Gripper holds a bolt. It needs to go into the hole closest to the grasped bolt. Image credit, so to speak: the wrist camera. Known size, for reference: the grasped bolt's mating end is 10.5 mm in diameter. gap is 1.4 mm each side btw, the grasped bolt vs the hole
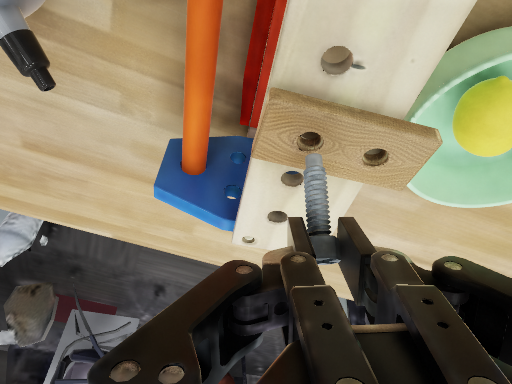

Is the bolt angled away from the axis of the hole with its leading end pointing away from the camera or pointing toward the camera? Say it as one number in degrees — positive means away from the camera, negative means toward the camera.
-20.2

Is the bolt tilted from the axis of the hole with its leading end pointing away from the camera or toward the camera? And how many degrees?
toward, 20.2°

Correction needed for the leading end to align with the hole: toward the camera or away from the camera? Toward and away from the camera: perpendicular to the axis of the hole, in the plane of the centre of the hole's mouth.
toward

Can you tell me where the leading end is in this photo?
(313, 156)

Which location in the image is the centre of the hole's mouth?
(309, 142)

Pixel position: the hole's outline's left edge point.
(296, 143)

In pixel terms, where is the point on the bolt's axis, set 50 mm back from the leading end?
(321, 257)

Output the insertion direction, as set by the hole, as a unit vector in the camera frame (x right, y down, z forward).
[0.08, -0.76, 0.65]

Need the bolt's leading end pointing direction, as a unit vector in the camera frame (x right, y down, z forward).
[-0.01, -0.94, 0.35]

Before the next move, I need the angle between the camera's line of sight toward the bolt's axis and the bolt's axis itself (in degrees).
64.3°

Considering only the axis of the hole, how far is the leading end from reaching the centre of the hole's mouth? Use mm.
9.0 mm
